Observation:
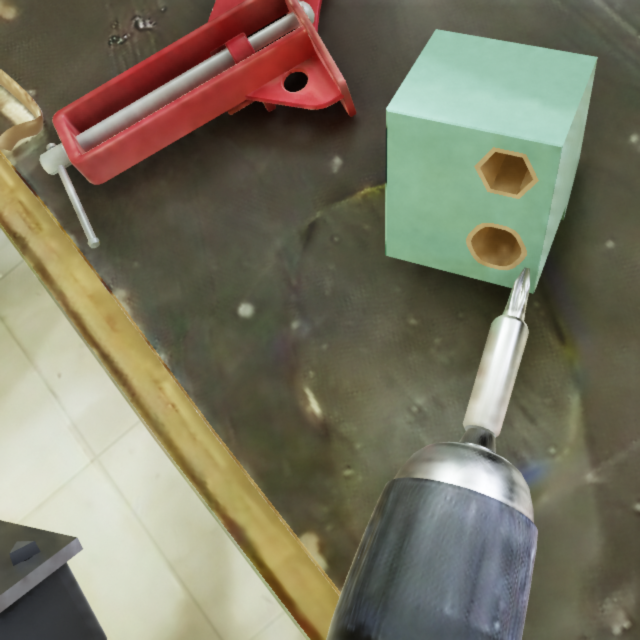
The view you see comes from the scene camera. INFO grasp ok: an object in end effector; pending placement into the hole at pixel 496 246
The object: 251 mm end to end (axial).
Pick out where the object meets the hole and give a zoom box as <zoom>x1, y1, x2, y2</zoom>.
<zoom>420, 170, 610, 360</zoom>
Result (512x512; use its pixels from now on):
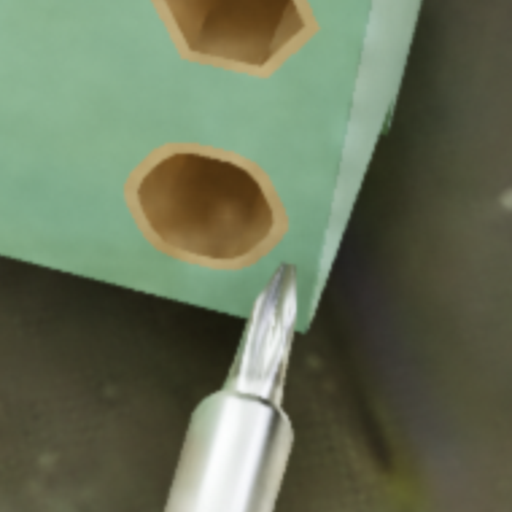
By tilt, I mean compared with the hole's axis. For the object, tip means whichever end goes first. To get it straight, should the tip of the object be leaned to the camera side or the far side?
Lean it 13° to the far side.
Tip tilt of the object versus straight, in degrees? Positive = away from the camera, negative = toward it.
-13°
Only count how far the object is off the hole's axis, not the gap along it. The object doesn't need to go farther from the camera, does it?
No, it doesn't.
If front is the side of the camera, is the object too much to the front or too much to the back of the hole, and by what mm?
Too much to the back, 0.8 mm.
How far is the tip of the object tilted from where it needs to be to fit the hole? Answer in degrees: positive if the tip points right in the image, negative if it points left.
-5°
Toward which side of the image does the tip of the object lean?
Left
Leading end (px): (289, 263)
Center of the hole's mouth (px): (205, 207)
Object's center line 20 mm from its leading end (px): (242, 432)
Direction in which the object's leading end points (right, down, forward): [0.33, -0.85, 0.42]
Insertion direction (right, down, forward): [0.39, -0.70, 0.59]
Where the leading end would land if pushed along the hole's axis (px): (295, 246)
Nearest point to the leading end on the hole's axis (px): (198, 223)
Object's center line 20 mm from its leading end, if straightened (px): (236, 402)
